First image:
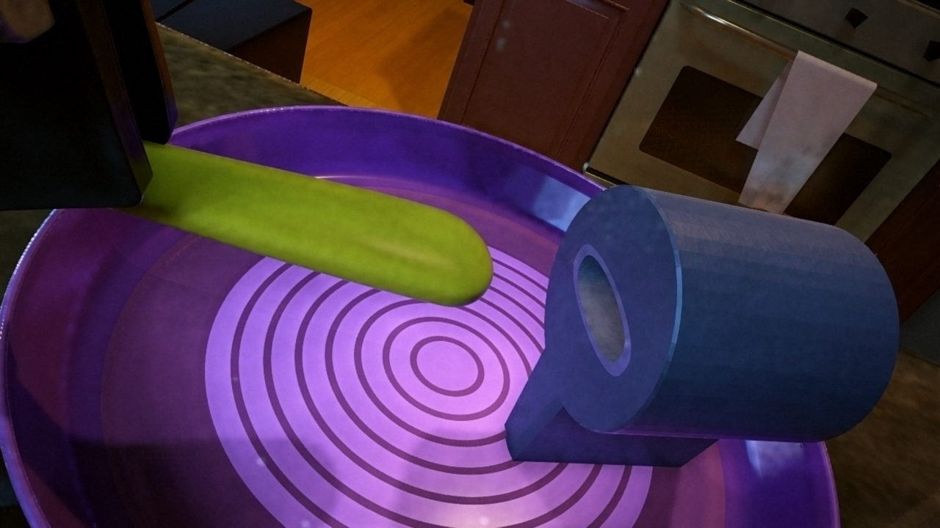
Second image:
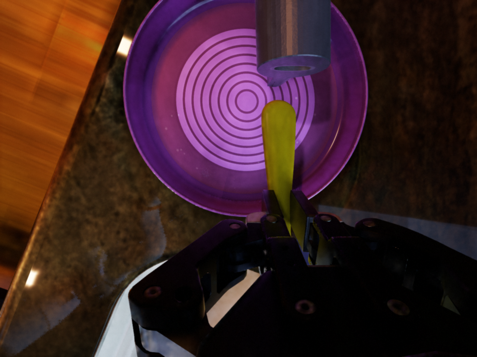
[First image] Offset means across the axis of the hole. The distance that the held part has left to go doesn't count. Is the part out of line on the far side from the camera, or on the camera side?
On the far side from the camera, 8.5 mm.
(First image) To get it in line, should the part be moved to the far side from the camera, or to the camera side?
To the camera side, 8.5 mm.
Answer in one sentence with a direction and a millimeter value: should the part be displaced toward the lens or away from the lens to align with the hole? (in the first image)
It should be displaced 8.5 mm toward the lens.
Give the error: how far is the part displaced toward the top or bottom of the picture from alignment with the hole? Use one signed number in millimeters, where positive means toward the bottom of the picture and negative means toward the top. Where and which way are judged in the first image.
-4.4 mm
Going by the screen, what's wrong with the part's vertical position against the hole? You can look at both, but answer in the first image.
It's high
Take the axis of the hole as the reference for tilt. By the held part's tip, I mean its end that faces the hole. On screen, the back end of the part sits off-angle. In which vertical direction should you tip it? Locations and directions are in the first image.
Down
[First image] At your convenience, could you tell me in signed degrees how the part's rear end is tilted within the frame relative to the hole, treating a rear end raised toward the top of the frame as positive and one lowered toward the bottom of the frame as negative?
+7°
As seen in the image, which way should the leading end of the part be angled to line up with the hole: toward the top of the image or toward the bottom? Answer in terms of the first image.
top
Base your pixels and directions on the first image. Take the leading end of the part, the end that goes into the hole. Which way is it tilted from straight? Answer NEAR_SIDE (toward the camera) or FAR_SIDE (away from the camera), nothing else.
FAR_SIDE
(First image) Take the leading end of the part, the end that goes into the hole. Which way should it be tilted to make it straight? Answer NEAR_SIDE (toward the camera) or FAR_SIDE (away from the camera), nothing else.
NEAR_SIDE
